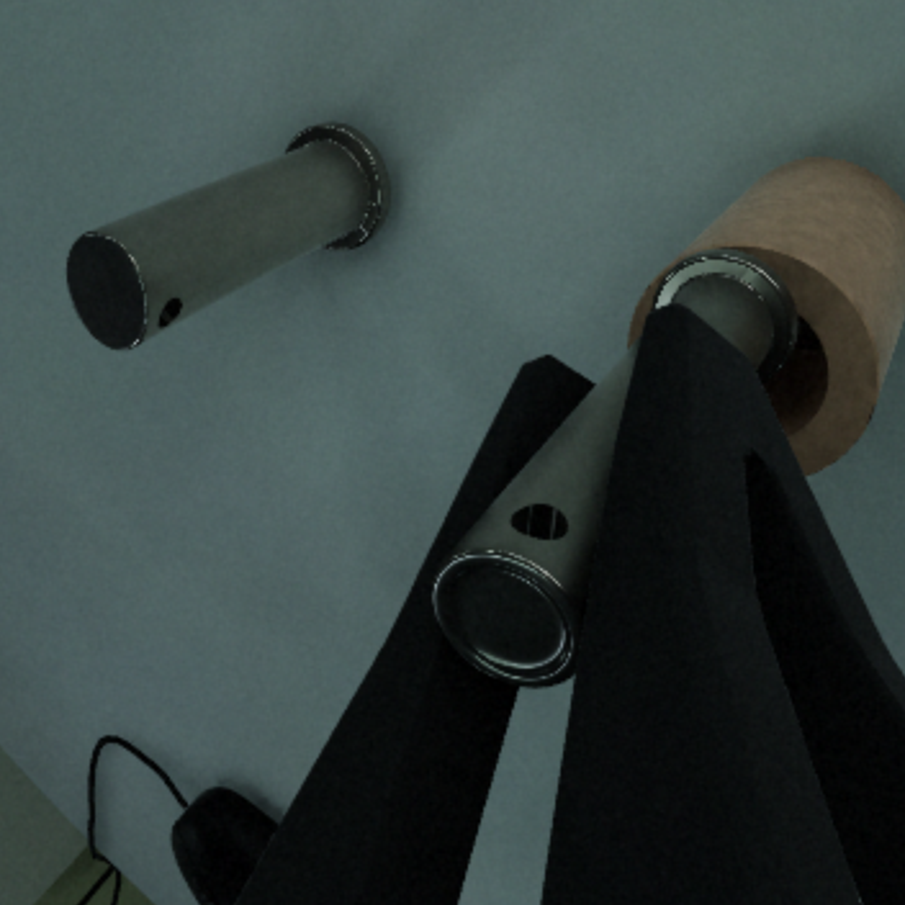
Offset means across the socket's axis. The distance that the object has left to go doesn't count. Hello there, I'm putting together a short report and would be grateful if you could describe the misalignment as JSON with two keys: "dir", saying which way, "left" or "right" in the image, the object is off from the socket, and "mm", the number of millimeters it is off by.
{"dir": "left", "mm": 3}
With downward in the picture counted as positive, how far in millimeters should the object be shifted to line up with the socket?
+7 mm
